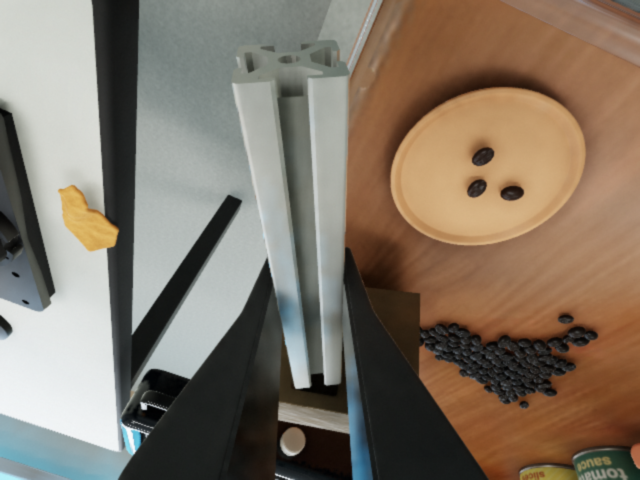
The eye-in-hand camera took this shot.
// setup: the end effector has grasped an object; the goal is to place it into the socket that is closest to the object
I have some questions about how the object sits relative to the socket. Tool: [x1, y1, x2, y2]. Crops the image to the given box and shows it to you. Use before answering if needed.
[230, 240, 410, 420]
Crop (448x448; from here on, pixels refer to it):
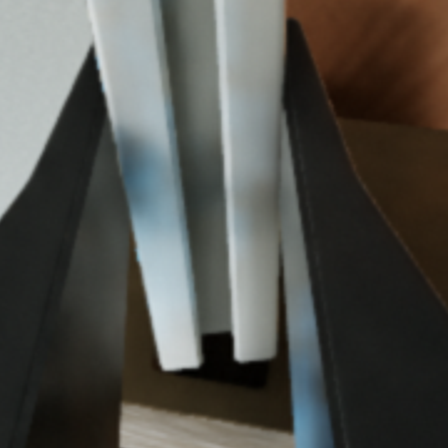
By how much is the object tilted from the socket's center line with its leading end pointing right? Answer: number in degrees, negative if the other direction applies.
-6
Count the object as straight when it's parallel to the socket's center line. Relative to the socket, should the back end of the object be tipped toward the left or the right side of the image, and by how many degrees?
Toward the left side, 6 degrees
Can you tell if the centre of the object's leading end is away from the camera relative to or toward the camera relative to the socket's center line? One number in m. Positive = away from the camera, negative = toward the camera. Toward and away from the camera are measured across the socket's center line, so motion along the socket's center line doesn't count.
0.000
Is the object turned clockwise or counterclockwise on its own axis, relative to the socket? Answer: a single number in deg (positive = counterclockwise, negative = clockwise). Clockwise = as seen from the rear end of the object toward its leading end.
17
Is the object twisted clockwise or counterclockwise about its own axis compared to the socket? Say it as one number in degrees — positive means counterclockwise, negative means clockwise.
17
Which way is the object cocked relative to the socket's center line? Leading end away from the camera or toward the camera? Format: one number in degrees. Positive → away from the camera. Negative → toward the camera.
-5
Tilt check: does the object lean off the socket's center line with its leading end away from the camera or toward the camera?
Toward
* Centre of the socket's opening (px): (217, 320)
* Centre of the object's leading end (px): (213, 308)
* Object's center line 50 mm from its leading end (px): (200, 154)
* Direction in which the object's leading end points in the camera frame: [0.03, 0.70, 0.71]
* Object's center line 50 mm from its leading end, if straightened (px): (176, 190)
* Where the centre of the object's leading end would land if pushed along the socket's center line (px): (218, 321)
